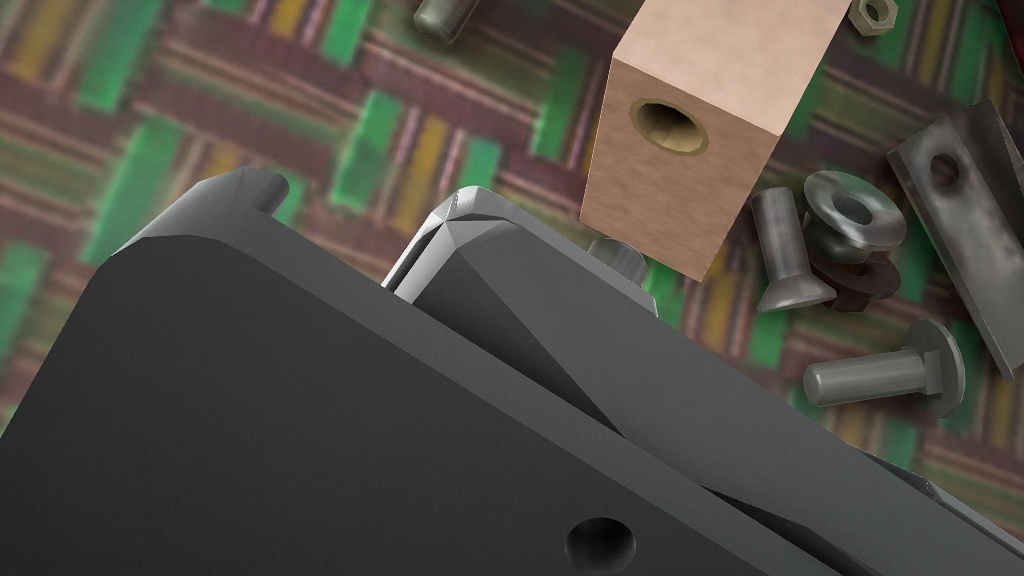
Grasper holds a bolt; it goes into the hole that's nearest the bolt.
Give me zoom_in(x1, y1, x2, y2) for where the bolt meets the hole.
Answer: zoom_in(520, 20, 840, 340)
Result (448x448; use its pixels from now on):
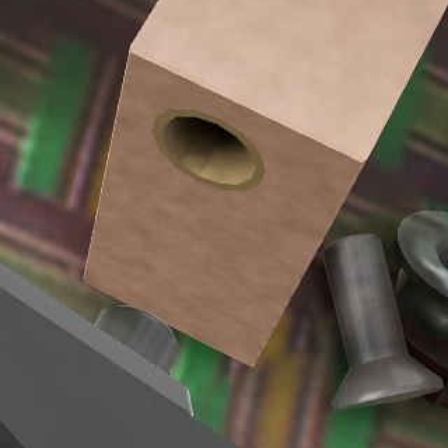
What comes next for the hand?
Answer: Move the bolt 0.4 cm left and 0.7 cm away from the camera. Then slide it straight in.
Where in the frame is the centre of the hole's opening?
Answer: (207,151)
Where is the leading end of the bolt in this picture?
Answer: (144,325)
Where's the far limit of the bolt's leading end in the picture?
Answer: (135,340)
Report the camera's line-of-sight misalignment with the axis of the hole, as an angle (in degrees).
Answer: 59
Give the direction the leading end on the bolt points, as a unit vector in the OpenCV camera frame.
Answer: [0.49, -0.81, 0.32]
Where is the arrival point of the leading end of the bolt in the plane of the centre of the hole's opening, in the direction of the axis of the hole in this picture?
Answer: (249,138)
